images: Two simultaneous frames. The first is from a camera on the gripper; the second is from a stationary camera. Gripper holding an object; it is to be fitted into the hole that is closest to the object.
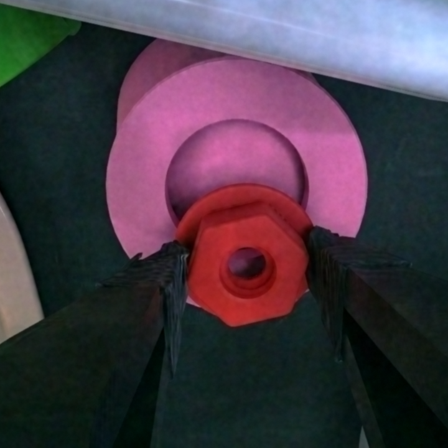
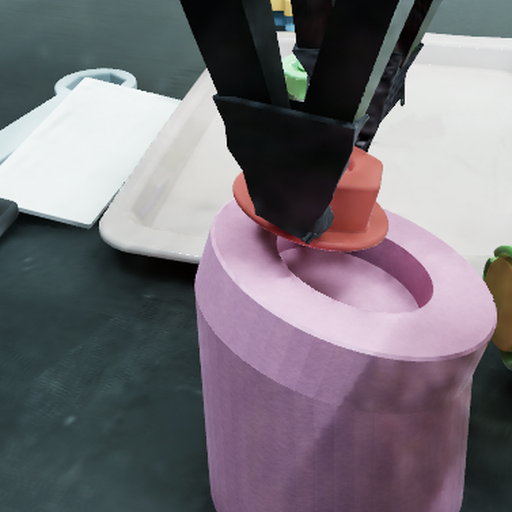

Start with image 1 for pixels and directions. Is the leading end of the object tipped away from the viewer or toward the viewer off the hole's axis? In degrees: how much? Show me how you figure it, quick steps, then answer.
If it were straight, the object would be seen about 19° from end-on
It's seen about 20° from end-on
Its back end leans 20 - 19 = 1° away from the viewer, so its leading end points toward the viewer
Answer: Toward, 1°
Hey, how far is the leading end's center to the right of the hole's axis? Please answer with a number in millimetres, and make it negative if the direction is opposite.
0.3
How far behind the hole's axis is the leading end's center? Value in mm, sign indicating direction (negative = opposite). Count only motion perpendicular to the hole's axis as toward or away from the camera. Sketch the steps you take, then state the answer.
Image 1: leading end at x=245, y=252, hole at x=236, y=191
Image 2: leading end at x=309, y=209, hole at x=355, y=263
Let g be the gap along the axis, d the offset away from image 1's camera, and s the offset to the right in image 1
s ≈ 0.3 mm
In image 1 it looks 14.7 mm out along the axis: 0.23 g + 0.97 d = 14.7
In image 2 it looks 7.2 mm out along the axis: 0.88 g + 0.01 d - 0.47 s = 7.2
Solving: g = 8.2 mm, d = 13.2 mm
Answer: 13.2
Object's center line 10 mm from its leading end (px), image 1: x=247, y=267
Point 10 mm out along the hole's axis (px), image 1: x=238, y=200
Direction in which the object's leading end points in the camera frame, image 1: [-0.01, -0.26, 0.97]
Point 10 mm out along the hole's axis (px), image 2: x=370, y=224
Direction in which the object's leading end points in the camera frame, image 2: [-0.23, 0.85, 0.48]
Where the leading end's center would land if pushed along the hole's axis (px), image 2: x=298, y=241
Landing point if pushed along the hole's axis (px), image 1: x=244, y=242
